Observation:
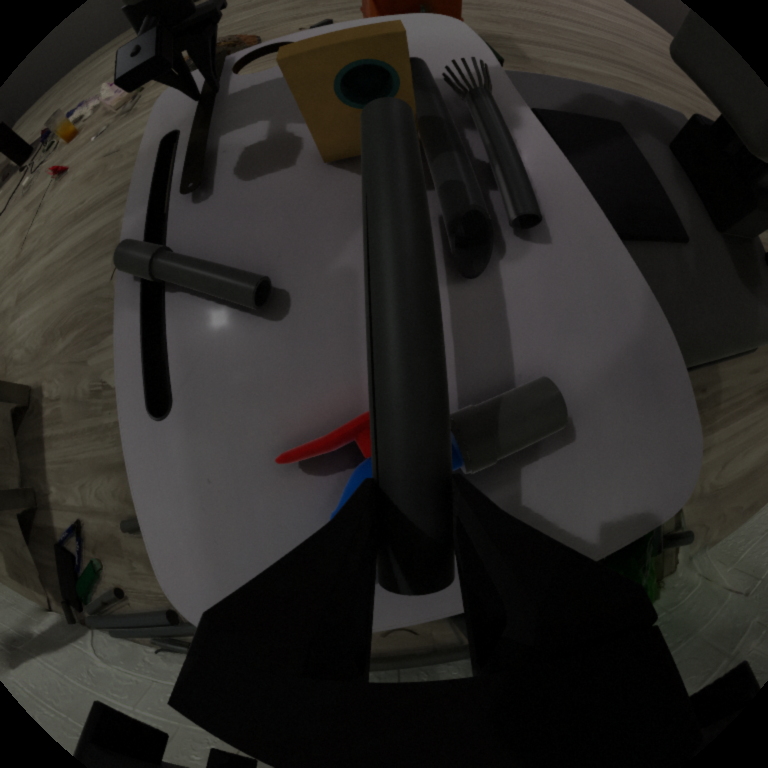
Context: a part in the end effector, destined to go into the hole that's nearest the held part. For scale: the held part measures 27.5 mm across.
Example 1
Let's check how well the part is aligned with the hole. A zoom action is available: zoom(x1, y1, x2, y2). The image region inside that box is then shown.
zoom(280, 50, 540, 310)
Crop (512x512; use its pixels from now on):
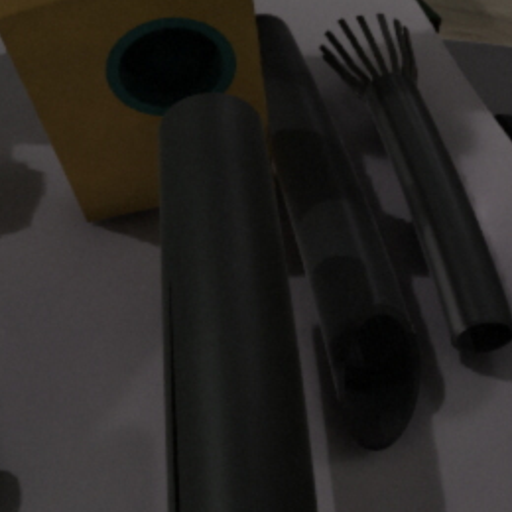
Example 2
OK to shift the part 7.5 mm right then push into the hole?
No. That move goes the wrong way. Swing the part's tail end 3.5° right, pivoting on its leading end. Shift the part 7.5 mm left. Then push it straight in.
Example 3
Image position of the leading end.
(210, 131)
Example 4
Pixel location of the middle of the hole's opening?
(171, 68)
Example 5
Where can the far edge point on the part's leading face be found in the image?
(216, 167)
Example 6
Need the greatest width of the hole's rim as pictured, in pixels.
105
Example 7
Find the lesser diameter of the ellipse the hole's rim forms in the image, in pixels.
79
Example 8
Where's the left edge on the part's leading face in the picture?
(159, 138)
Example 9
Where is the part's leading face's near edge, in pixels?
(204, 92)
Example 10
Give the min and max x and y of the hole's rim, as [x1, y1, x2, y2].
[118, 27, 223, 107]
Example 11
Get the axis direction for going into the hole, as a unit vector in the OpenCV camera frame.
[-0.11, -0.98, 0.14]
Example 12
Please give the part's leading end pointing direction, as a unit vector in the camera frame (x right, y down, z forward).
[-0.05, -0.99, 0.13]
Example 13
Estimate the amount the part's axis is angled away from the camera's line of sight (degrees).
36.7
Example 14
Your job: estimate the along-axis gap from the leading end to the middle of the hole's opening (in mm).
39.5
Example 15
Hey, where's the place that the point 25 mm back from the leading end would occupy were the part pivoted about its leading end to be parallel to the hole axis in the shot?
(222, 187)
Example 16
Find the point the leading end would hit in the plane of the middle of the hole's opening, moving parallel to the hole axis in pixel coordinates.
(195, 63)
